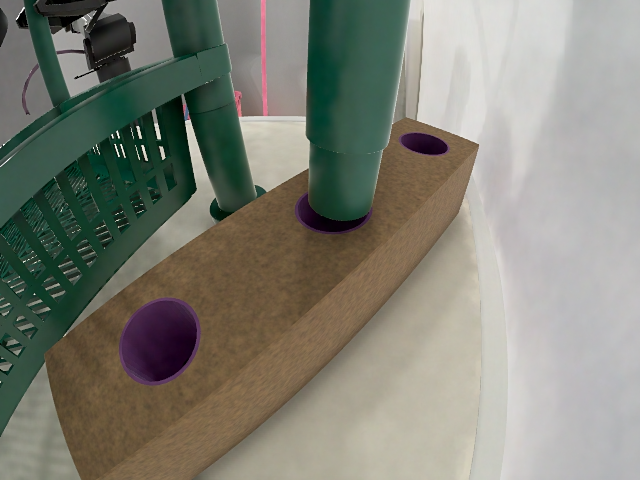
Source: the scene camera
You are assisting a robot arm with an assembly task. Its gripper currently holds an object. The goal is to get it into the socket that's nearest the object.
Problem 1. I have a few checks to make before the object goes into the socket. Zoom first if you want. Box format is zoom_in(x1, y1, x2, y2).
zoom_in(190, 0, 530, 340)
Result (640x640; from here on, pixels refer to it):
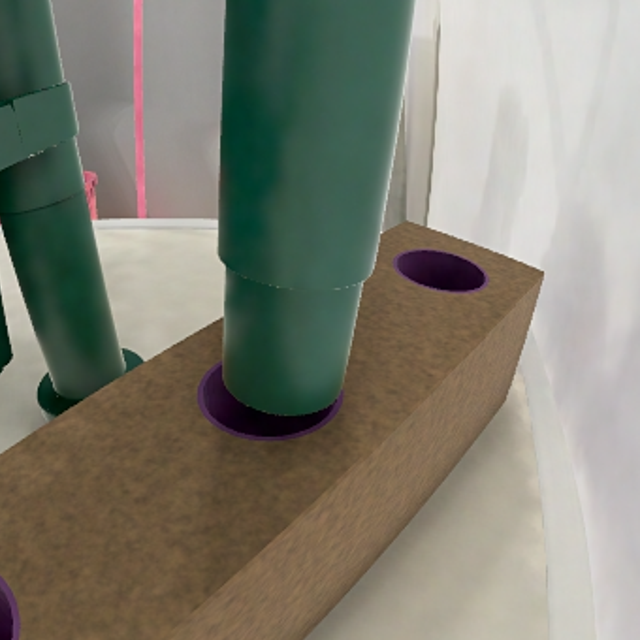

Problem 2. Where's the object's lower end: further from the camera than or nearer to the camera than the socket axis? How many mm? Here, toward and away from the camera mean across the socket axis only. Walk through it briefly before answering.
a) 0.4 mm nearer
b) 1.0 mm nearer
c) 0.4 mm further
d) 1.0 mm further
Leading end at [282, 377], socket at [270, 389]
Gap along the axis ≈ 3.3 mm
Pushed straight in, it lands at [282, 393]
Its miss has a component of 4.1 px nearer to the camera
Scale that way ≈ 4.04 px/mm
Offset = 4.1 / 4.04 = 1.0 mm
Final answer: b

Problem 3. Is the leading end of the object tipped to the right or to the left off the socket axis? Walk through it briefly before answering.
Leading end at [282, 377]
50 mm back along its center line: [318, 24]
If it were straight, that would be at [275, 22]
The difference has a component of 43.6 px to the right
At about 9.19 px/mm, that's 43.6 / 9.19 = 4.7 mm
Its tail end leans asin(4.7 / 50) = 5° that way, so its leading end points to the left
Final answer: Left

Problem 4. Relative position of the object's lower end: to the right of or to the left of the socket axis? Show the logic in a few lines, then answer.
Leading end at [282, 377], socket at [270, 389]
Gap along the axis ≈ 3.3 mm
Pushed straight in, it lands at [282, 393]
Its miss has a component of 12.6 px to the right
Scale that way ≈ 6.38 px/mm
Offset = 12.6 / 6.38 = 2.0 mm
Final answer: Right

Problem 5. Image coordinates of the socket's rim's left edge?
[202, 390]

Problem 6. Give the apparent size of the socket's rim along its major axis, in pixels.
135

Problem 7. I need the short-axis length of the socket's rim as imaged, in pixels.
86

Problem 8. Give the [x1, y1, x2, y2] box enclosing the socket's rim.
[203, 350, 337, 436]

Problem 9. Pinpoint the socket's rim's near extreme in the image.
[270, 436]

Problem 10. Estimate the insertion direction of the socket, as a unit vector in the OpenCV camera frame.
[0.05, 0.70, 0.72]

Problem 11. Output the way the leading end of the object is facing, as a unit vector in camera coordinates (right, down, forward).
[-0.05, 0.71, 0.70]

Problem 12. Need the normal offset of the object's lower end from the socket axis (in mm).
2.2
